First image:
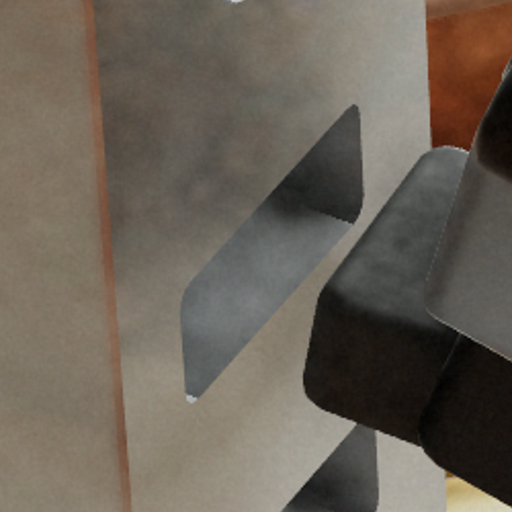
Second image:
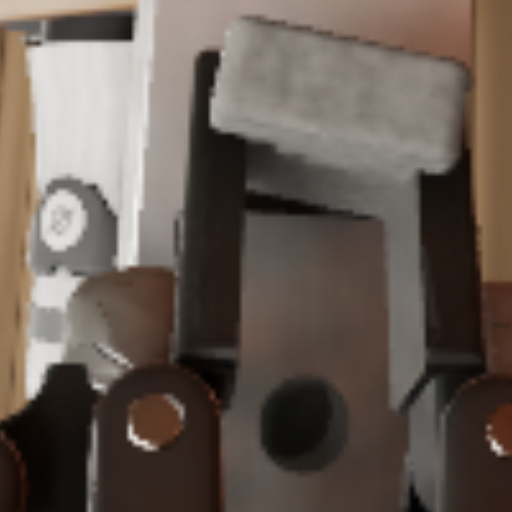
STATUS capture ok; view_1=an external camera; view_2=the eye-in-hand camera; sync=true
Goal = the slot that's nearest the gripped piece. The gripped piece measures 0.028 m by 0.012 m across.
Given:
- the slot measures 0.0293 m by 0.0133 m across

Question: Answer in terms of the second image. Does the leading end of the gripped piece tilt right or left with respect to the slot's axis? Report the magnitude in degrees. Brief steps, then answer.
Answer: Leading end at [310, 162]
30 mm back along its center line: [334, 111]
If it were straight, that would be at [367, 149]
The difference has a component of 31.5 px left
At about 8.19 px/mm, that's 31.5 / 8.19 = 3.8 mm
Its tail end leans asin(3.8 / 30) = 7° that way, so its leading end points right
=> Right, 7°
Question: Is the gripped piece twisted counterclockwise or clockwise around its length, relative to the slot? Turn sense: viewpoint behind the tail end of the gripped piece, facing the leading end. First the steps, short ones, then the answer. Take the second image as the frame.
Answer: Across its leading end, its midline runs from [217, 142] to [402, 182]
Matched to the slot, that would run from [215, 158] to [403, 167]
So it's rolled about 10° clockwise
=> Clockwise
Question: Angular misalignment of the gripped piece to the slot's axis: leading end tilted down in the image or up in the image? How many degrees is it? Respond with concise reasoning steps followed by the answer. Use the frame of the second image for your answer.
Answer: Leading end at [310, 162]
30 mm back along its center line: [334, 111]
If it were straight, that would be at [367, 149]
The difference has a component of 37.7 px up in the image
At about 8.5 px/mm, that's 37.7 / 8.5 = 4.4 mm
Its tail end leans asin(4.4 / 30) = 8° that way, so its leading end points down in the image
=> Down, 8°
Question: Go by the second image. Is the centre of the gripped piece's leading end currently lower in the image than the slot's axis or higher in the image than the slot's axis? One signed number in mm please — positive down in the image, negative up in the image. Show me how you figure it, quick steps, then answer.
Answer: Leading end at [310, 162], slot at [316, 170]
Gap along the axis ≈ 7.1 mm
Pushed straight in, it lands at [299, 165]
Its miss has a component of 5.1 px up in the image
Scale that way ≈ 6.76 px/mm
Offset = 5.1 / 6.76 = 0.8 mm
=> -0.8
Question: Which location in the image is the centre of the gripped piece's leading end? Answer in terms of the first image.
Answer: [361, 266]
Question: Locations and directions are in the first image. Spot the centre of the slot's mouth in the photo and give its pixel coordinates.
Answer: [273, 252]
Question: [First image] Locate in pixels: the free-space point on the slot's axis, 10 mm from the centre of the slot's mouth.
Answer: [374, 290]
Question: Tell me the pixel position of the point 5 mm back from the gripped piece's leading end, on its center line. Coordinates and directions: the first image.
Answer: [415, 286]
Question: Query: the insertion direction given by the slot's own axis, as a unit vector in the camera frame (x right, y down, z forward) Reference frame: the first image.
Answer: [-0.81, -0.30, 0.51]
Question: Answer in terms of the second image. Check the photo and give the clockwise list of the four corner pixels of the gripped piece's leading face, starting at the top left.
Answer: [226, 103], [409, 143], [395, 223], [208, 183]
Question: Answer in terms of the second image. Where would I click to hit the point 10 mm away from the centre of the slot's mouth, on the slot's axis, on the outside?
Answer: [333, 167]
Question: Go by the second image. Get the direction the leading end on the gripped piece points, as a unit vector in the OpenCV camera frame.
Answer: [-0.09, 0.34, 0.94]
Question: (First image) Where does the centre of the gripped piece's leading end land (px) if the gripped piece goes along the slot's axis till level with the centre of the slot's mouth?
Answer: [290, 239]
